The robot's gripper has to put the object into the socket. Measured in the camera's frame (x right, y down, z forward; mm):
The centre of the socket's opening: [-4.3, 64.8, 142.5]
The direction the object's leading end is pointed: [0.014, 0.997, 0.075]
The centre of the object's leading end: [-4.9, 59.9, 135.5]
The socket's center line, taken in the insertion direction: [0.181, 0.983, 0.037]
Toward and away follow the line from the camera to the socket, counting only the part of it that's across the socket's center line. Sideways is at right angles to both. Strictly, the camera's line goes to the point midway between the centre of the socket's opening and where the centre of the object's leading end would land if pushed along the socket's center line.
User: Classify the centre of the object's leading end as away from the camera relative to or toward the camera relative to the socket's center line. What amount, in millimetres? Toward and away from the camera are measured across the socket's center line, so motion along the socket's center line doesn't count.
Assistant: Toward, 6.8 mm
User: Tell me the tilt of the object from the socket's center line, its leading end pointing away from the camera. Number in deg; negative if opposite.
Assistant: +3
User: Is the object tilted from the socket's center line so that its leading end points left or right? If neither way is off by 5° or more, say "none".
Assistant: Left
